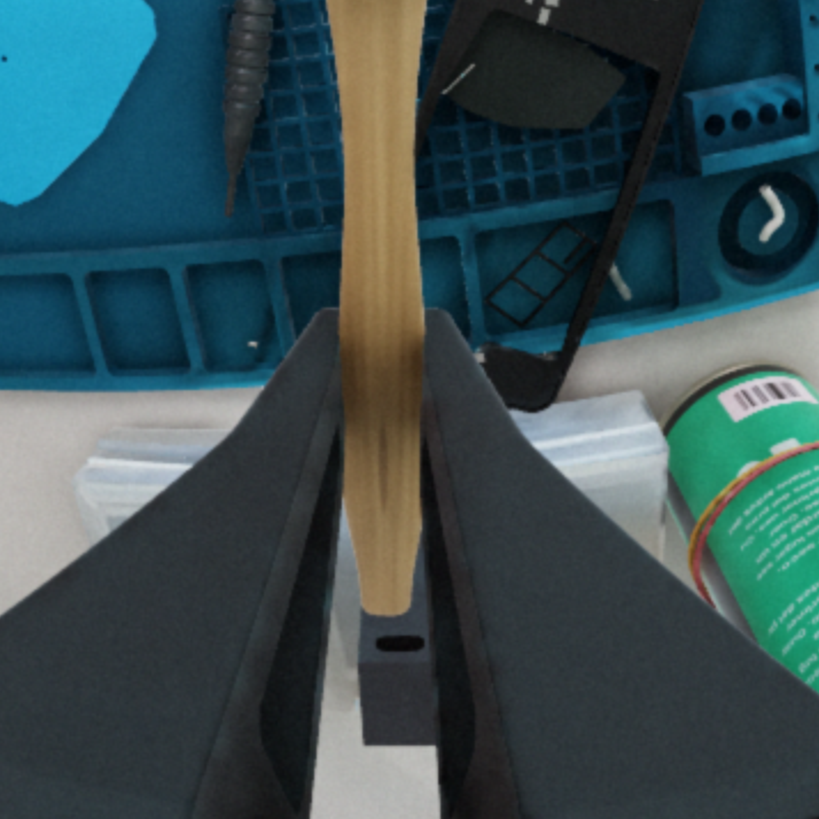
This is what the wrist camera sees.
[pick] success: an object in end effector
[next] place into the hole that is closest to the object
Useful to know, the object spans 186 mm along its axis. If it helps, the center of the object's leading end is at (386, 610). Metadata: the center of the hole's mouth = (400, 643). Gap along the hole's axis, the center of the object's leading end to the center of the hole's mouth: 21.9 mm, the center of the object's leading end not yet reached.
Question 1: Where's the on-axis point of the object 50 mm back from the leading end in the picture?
(385, 522)

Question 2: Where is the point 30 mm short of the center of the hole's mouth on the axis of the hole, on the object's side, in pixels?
(398, 558)

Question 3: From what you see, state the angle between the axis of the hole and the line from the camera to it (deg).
42°

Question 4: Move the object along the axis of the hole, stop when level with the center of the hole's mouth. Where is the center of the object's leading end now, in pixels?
(388, 670)

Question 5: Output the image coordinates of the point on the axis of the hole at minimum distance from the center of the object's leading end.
(398, 583)

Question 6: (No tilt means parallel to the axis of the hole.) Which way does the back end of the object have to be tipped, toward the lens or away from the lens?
Away from the lens

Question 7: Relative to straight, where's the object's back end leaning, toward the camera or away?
It's leaning toward the camera.

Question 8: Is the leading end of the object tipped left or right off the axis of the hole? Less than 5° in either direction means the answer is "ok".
ok

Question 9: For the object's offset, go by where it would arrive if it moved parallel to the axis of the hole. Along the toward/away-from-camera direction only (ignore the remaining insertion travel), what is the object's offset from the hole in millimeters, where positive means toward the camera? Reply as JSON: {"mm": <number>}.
{"mm": 9.1}

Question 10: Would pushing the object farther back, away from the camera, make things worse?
No
